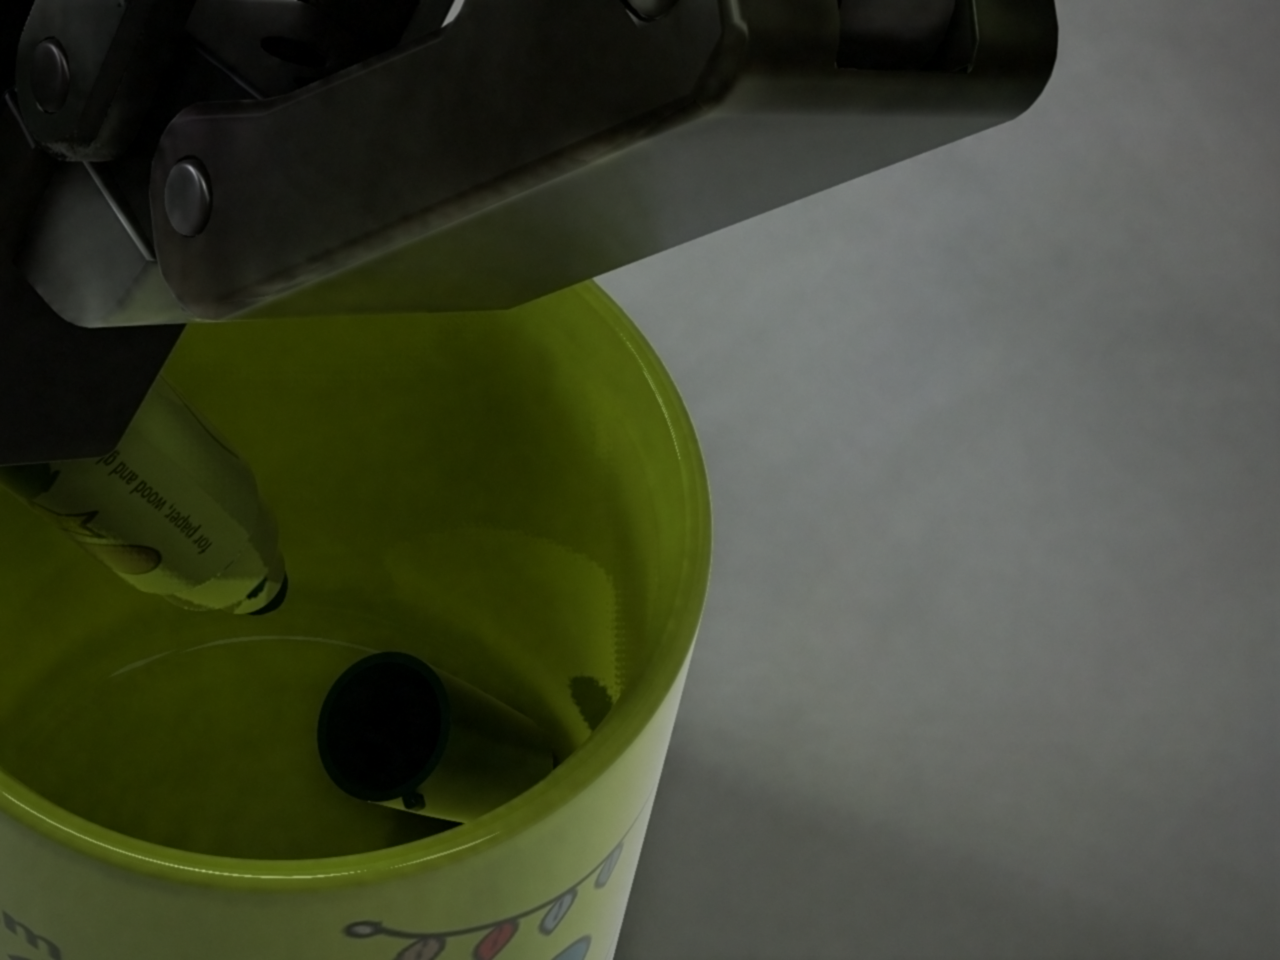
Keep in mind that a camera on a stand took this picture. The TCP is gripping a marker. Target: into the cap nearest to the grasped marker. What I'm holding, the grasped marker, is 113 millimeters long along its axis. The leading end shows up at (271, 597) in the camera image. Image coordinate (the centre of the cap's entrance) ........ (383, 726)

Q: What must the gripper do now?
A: Swing the marker's tail end 9 degrees toward the bottom of the picture and 6 degrees away from the viewer, pivoting on its leading end. Shift the marker 0.9 cm toward the bottom of the picture and 0.3 cm away from the viewer. Then guide it straight in.
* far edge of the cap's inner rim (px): (331, 705)
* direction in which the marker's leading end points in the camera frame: [0.26, 0.37, 0.89]
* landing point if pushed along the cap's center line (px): (431, 664)
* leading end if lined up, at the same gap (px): (218, 665)
